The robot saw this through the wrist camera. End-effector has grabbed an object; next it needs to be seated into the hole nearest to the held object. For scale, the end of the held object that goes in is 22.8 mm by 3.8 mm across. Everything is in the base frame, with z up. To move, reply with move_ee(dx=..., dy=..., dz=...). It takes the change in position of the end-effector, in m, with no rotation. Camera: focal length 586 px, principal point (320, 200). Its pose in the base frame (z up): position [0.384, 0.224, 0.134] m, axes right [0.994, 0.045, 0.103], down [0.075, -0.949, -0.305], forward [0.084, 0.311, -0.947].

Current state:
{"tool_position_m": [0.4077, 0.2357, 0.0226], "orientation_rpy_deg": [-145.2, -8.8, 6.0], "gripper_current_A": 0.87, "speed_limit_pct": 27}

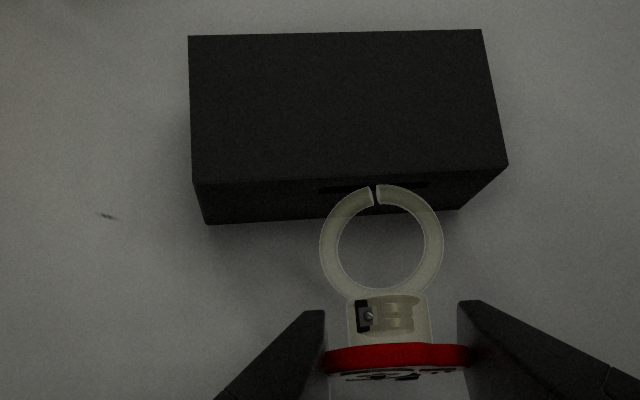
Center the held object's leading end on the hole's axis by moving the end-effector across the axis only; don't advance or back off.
move_ee(dx=0.0024, dy=0.0003, dz=-0.0095)
